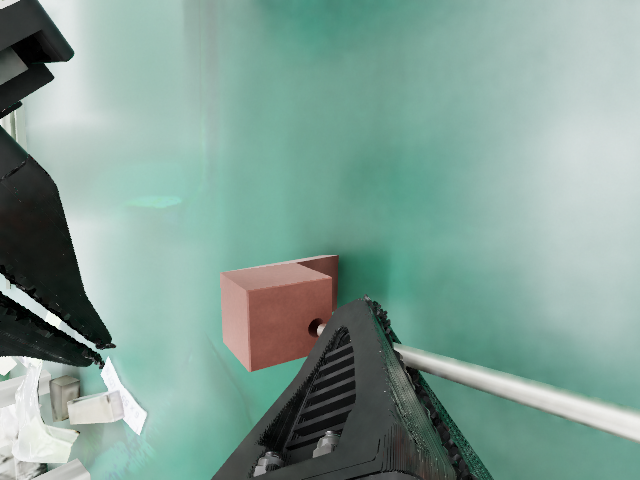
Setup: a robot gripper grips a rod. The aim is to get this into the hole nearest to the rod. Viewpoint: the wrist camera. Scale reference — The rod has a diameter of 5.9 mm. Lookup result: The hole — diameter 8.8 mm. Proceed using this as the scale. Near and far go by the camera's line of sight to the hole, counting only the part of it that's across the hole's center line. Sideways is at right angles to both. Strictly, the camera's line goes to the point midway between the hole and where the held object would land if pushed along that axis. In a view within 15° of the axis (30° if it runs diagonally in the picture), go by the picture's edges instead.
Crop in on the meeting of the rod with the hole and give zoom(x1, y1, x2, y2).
zoom(250, 270, 350, 370)
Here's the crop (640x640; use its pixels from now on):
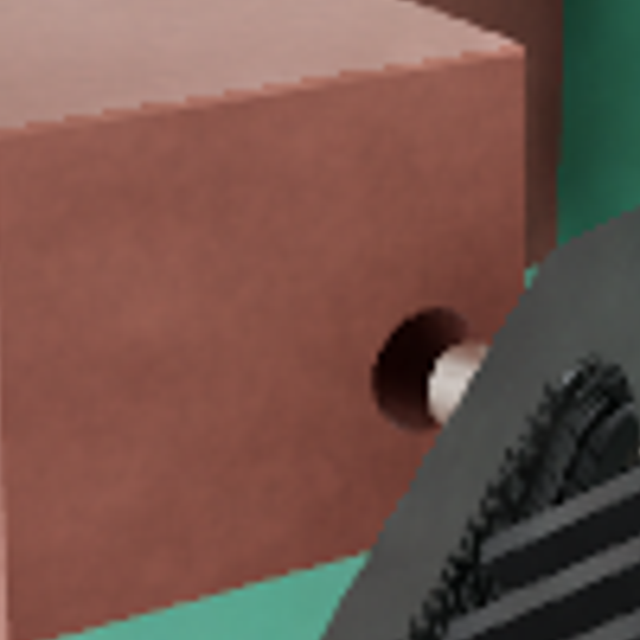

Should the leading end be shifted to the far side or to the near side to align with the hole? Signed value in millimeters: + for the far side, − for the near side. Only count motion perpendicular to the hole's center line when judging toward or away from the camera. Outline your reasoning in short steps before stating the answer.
Leading end at (462,386), hole at (428,370)
Gap along the axis ≈ 6.8 mm
Pushed straight in, it lands at (410,353)
Its miss has a component of 24.1 px to the near side
Scale that way ≈ 11.71 px/mm
Offset = 24.1 / 11.71 = 2.1 mm
Final answer: 2.1

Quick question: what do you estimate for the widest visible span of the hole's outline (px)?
131 px

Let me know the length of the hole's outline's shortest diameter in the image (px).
102 px

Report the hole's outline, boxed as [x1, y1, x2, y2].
[372, 307, 482, 433]

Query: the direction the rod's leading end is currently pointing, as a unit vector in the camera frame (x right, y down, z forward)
[-0.53, 0.04, 0.85]
